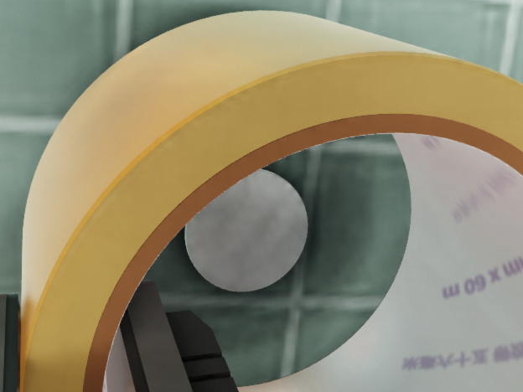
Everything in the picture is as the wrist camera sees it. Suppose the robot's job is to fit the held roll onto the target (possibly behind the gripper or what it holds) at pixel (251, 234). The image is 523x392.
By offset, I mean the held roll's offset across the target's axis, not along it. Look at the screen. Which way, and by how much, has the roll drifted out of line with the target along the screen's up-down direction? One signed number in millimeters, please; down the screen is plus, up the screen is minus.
-2.2 mm

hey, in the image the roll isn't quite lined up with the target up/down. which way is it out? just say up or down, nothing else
up

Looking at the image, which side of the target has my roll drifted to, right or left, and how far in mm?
Left, 2.0 mm

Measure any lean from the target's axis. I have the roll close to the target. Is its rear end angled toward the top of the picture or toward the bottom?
Bottom
